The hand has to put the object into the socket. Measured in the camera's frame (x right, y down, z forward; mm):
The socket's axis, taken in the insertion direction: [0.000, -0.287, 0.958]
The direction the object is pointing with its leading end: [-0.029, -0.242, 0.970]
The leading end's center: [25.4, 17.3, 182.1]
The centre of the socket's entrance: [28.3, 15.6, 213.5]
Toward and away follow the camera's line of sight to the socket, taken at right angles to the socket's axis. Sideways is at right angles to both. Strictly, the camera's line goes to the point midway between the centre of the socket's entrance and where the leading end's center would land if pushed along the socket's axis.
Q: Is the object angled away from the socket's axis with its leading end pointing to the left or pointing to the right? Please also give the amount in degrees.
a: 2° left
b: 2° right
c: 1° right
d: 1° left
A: a
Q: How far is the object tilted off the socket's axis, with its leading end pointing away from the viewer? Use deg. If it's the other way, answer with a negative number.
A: 2
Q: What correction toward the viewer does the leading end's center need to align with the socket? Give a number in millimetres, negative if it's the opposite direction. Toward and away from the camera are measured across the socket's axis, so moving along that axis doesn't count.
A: -7.9
